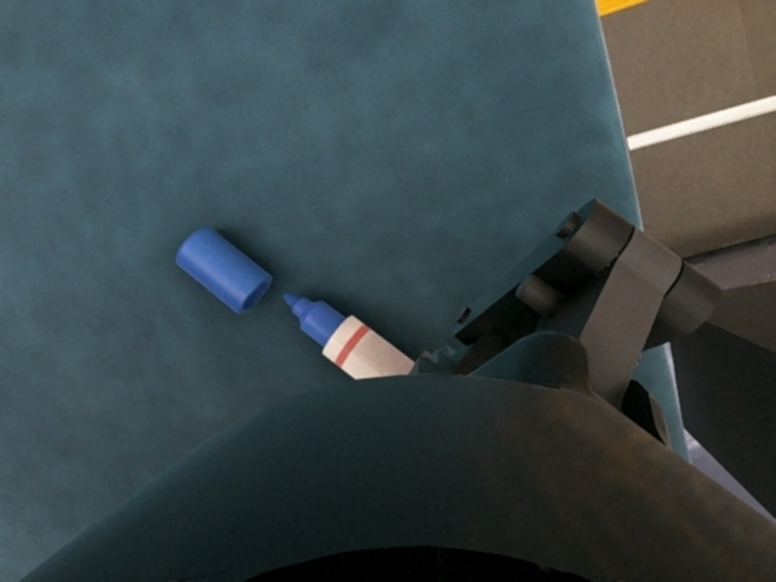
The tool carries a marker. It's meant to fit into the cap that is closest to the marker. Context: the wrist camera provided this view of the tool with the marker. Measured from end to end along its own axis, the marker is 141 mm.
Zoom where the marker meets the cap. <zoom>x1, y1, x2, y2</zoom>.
<zoom>200, 210, 330, 340</zoom>
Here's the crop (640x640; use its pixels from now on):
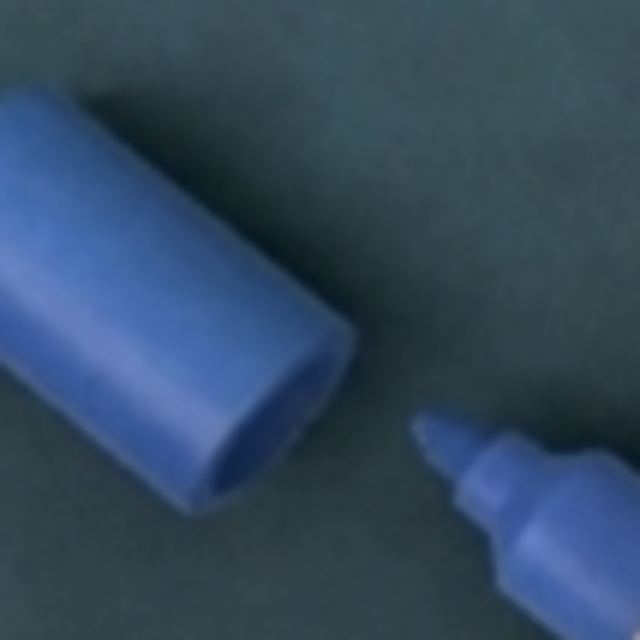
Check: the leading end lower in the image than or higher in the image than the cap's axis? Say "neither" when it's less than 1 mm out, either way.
higher
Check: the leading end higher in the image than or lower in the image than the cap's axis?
higher
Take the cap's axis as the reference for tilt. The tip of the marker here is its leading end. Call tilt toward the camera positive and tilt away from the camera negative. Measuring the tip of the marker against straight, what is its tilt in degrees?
-7°
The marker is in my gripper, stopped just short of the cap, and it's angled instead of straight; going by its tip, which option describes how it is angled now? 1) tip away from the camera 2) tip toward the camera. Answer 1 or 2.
1
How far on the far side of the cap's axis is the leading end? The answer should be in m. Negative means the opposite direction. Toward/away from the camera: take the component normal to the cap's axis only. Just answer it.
-0.0017
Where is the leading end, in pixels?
(418, 416)
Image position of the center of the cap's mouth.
(275, 423)
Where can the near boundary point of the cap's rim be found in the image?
(258, 412)
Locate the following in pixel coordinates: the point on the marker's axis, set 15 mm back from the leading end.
(569, 532)
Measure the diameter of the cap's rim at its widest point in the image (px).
183 px
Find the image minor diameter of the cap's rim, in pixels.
40 px
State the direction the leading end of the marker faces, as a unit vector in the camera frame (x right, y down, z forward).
[-0.80, -0.59, 0.13]
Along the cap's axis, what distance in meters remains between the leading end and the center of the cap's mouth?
0.0083 m
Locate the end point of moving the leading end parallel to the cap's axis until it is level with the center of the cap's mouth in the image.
(334, 348)
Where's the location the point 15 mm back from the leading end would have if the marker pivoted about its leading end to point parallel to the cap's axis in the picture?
(569, 538)
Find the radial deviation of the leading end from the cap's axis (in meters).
0.0075 m
